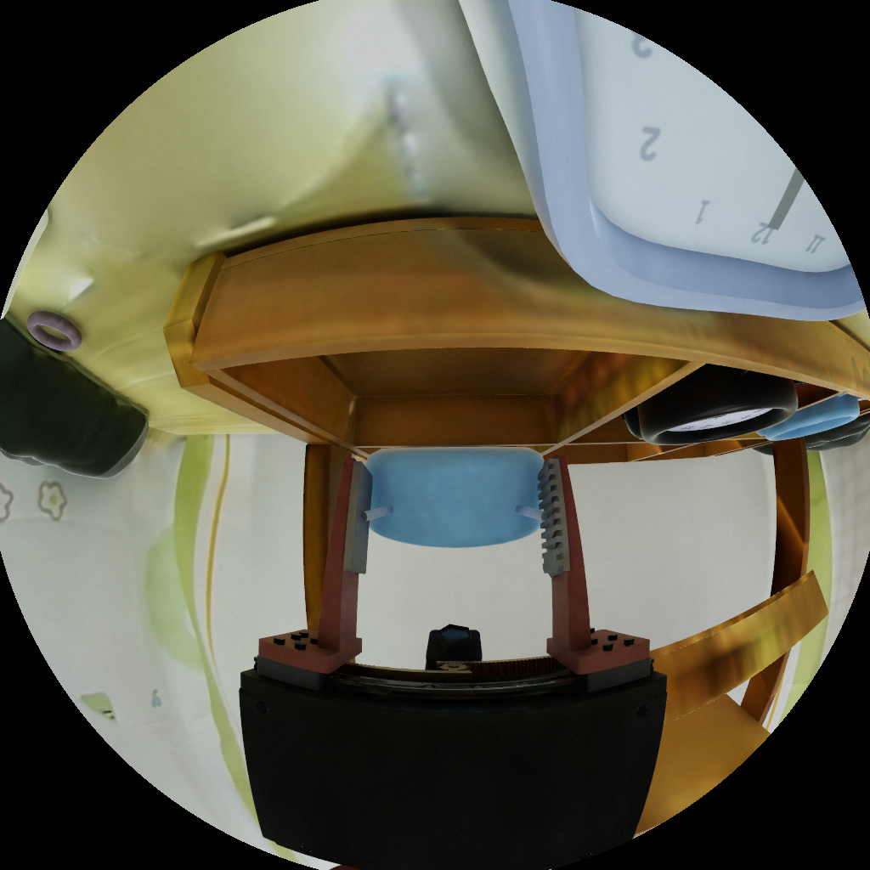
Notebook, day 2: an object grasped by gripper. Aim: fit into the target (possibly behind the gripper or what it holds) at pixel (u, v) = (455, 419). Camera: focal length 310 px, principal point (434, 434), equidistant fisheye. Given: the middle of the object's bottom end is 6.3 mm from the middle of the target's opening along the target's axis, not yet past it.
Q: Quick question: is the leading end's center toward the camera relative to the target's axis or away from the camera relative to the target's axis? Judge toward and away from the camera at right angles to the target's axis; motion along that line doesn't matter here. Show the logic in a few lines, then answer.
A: Leading end at (455, 448), target at (455, 419)
Gap along the axis ≈ 6.3 mm
Pushed straight in, it lands at (454, 436)
Its miss has a component of 16.5 px away from the camera
Scale that way ≈ 0.5 px/mm
Offset = 16.5 / 0.5 = 33.0 mm
Answer: Away
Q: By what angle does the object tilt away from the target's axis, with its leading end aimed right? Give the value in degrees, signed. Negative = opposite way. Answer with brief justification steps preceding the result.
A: Leading end at (455, 448)
30 mm back along its center line: (455, 509)
If it were straight, that would be at (455, 510)
The difference has a component of 0.2 px left
At about 2.04 px/mm, that's 0.2 / 2.04 = 0.1 mm
Its tail end leans asin(0.1 / 30) = 0° that way
Answer: 0
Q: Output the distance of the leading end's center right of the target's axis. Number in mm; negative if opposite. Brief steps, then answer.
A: Leading end at (455, 448), target at (455, 419)
Gap along the axis ≈ 6.3 mm
Pushed straight in, it lands at (454, 436)
Its miss has a component of 1.2 px left
Scale that way ≈ 2.25 px/mm
Offset = 1.2 / 2.25 = 0.5 mm
Answer: -0.5
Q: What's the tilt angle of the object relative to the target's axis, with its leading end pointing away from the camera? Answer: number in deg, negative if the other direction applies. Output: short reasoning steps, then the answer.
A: If it were straight, the object would be seen about 81° from end-on
It's seen about 89° from end-on
Its tail end leans 89 - 81 = 8° away from the camera, so its leading end points toward the camera
Answer: -8
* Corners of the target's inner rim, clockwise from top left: (217, 367), (693, 363), (556, 444), (350, 446)
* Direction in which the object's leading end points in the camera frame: [-0.01, -1.00, 0.07]
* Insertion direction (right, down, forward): [0.00, -0.98, 0.20]
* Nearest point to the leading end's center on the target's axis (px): (456, 435)
